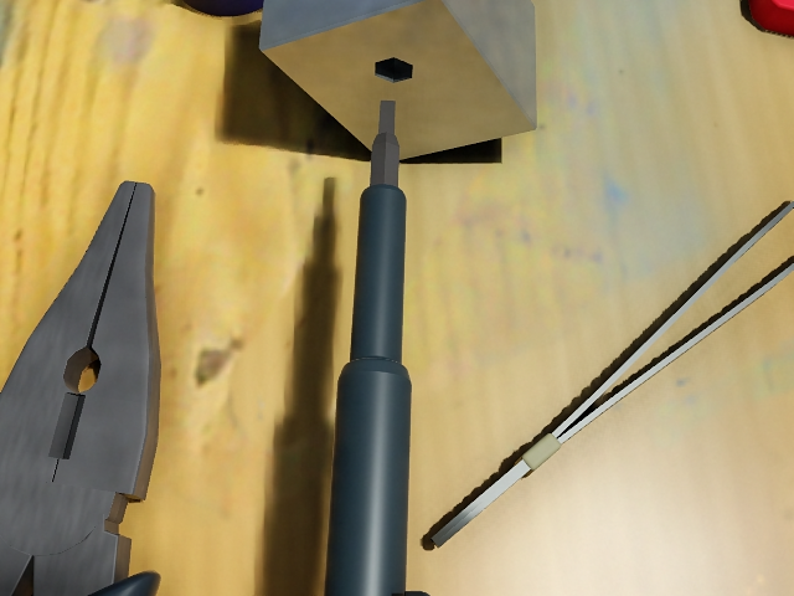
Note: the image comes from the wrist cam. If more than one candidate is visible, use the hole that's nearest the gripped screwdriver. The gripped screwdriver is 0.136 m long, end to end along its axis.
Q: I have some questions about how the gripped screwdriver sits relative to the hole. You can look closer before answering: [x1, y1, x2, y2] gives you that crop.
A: [300, 20, 540, 260]
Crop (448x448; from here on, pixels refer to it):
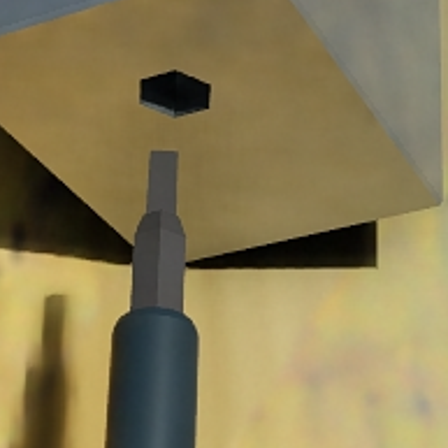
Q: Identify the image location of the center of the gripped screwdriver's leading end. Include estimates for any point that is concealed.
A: (164, 152)
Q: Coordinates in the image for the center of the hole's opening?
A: (174, 94)
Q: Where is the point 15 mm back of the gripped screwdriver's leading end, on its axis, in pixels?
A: (157, 300)
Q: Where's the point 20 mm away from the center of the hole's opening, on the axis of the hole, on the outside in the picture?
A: (165, 298)
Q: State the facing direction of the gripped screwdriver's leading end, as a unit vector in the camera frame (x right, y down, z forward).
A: [0.03, -0.91, 0.41]
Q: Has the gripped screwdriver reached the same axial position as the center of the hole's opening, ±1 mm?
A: no
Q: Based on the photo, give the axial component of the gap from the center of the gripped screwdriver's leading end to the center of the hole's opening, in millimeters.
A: 6.0
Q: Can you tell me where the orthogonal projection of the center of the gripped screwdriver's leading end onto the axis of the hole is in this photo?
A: (172, 153)
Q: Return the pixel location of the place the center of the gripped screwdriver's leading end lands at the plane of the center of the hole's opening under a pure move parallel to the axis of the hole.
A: (166, 92)
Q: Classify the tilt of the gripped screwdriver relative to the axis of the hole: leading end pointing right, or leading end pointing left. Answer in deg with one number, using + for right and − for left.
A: 0
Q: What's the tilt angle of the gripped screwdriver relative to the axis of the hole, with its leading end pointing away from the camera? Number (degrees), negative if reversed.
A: +5
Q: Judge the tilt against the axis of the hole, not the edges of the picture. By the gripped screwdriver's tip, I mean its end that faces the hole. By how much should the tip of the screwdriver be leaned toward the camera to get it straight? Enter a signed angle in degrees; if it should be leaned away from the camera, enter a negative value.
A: 5°
